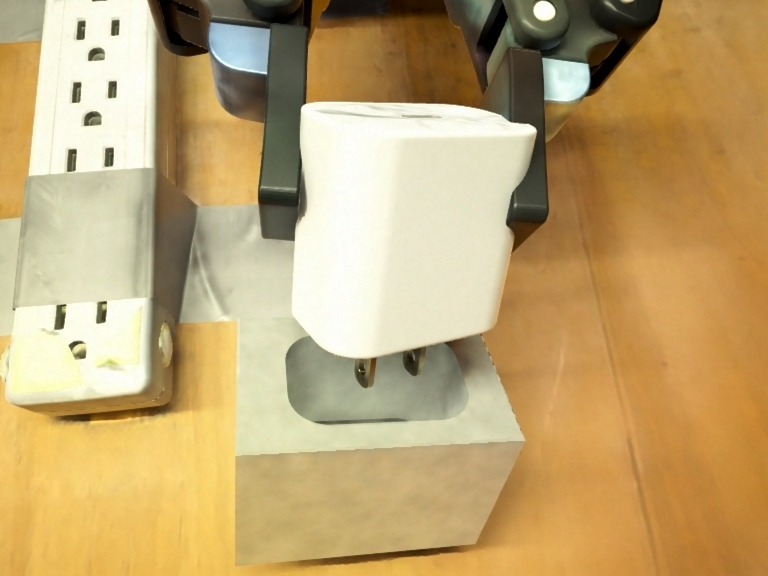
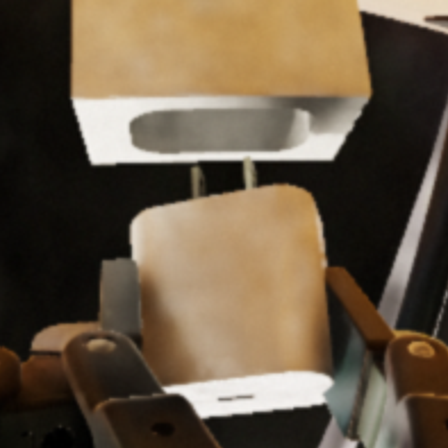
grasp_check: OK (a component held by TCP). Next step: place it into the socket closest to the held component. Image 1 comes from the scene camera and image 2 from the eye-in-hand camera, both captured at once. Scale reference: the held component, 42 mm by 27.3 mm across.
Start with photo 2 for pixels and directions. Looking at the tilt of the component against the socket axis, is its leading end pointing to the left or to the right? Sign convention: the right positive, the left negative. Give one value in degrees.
-1

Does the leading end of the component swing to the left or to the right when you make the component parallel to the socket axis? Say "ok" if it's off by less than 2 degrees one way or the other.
ok

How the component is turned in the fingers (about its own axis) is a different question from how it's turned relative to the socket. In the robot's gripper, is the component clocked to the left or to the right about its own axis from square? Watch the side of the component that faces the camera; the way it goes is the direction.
left

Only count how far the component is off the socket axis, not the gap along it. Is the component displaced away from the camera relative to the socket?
Yes

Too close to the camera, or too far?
Too far.

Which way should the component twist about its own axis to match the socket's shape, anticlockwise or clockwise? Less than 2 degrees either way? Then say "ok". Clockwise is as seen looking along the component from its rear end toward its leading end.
clockwise

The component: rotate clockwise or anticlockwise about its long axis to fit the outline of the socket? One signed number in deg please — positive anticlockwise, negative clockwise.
-19

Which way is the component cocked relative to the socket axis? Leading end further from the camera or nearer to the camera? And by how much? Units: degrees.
14 degrees further

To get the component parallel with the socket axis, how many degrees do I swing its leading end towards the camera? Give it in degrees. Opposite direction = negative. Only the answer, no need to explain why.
14
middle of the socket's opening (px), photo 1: (377, 374)
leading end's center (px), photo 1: (387, 378)
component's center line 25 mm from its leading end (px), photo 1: (400, 277)
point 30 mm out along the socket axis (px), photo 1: (398, 276)
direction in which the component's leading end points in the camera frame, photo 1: [-0.11, 0.90, 0.43]
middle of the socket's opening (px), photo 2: (221, 132)
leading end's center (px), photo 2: (223, 164)
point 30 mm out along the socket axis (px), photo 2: (227, 256)
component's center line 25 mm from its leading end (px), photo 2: (229, 258)
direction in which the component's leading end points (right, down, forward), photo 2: [0.01, -0.93, 0.38]
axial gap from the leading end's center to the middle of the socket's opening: 6.0 mm
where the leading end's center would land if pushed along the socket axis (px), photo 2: (221, 141)
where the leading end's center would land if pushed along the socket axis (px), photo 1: (383, 395)
